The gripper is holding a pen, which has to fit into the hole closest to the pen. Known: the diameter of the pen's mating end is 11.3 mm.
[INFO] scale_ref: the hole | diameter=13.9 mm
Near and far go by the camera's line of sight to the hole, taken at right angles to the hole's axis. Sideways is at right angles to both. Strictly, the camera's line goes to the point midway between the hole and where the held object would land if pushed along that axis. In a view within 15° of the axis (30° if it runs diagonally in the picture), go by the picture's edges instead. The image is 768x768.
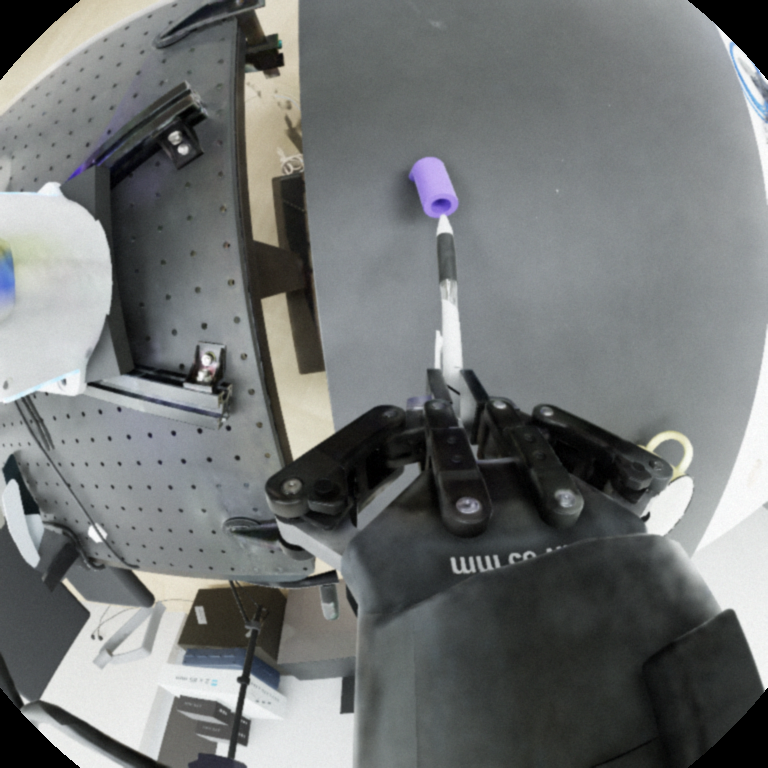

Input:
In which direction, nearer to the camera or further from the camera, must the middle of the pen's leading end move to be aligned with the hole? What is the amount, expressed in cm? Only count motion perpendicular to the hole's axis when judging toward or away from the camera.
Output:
0.25 cm nearer
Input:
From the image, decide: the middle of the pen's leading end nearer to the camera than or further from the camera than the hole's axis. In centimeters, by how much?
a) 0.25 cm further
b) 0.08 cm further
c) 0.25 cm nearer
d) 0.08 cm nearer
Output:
a
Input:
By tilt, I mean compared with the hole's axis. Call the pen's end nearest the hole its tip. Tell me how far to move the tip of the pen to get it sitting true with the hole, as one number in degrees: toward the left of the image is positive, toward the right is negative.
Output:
9°
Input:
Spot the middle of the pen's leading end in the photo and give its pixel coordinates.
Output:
[443, 216]
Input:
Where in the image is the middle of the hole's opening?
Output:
[441, 206]
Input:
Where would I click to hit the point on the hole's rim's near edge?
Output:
[438, 199]
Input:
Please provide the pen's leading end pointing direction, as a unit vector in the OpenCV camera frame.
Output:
[0.03, -0.97, 0.25]
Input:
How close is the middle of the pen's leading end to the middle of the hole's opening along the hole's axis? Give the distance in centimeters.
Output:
0.73 cm
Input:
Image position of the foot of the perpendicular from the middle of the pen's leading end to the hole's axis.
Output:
[443, 213]
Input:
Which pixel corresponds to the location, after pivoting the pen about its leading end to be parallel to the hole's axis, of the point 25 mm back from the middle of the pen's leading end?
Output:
[452, 245]
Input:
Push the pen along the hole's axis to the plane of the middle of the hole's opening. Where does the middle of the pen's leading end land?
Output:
[440, 208]
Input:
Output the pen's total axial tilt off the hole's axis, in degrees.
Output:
9
